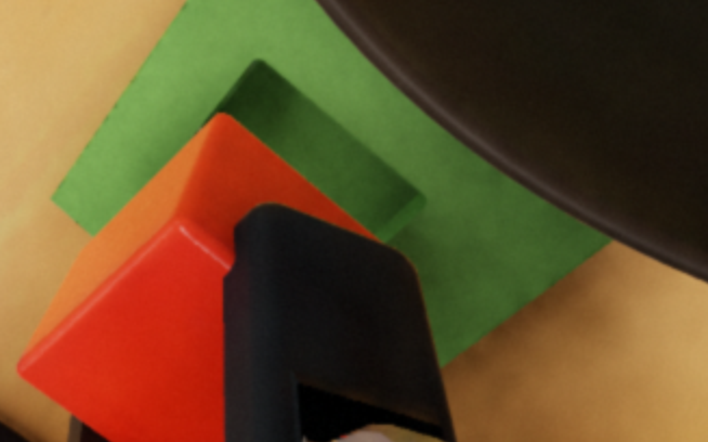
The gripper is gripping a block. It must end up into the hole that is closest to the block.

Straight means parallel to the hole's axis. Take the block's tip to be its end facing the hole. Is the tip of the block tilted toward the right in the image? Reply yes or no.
no
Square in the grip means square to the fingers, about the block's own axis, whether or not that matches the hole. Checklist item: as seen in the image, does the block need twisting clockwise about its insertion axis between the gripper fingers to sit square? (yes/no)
No
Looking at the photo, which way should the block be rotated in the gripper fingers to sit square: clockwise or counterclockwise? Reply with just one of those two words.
counterclockwise
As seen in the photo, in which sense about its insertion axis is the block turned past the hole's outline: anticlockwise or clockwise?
clockwise
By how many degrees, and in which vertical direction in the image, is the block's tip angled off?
11° up
